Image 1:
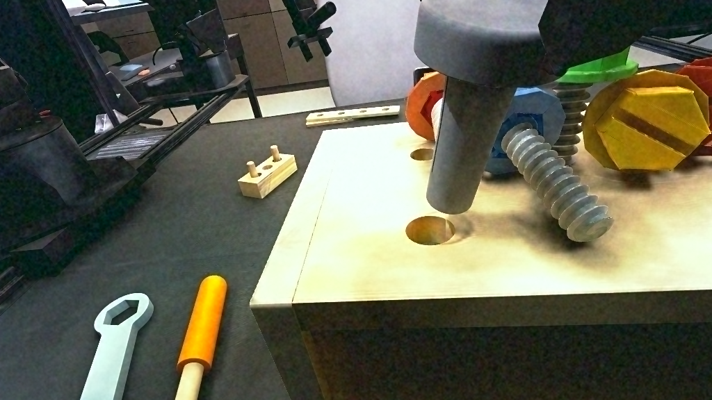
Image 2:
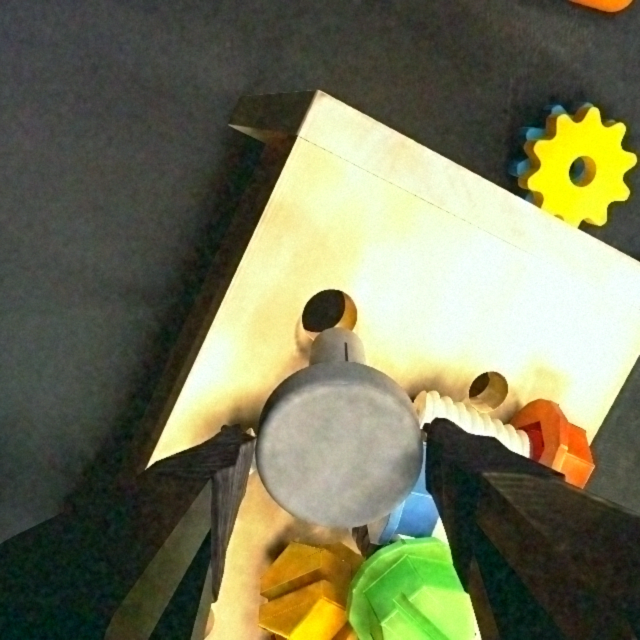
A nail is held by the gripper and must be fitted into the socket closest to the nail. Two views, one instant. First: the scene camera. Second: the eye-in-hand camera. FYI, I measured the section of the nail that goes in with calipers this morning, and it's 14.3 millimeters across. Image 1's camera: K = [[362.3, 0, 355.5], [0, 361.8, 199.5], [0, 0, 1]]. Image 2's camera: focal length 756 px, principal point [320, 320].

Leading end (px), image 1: [448, 198]
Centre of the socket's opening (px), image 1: [429, 229]
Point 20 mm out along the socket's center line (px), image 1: [427, 174]
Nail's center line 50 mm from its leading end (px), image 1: [494, 29]
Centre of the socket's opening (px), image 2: [329, 317]
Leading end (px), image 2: [337, 352]
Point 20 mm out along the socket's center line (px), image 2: [351, 338]
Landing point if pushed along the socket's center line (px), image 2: [327, 341]
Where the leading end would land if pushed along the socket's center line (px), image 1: [449, 223]

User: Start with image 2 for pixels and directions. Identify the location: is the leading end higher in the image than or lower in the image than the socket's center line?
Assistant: Lower

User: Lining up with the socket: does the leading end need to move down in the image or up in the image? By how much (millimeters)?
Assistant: Up, 6.7 mm

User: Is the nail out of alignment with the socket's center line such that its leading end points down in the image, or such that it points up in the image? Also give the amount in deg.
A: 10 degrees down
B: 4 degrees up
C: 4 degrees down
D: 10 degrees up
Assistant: B

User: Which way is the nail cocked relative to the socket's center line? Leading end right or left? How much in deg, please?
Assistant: Right, 15 degrees
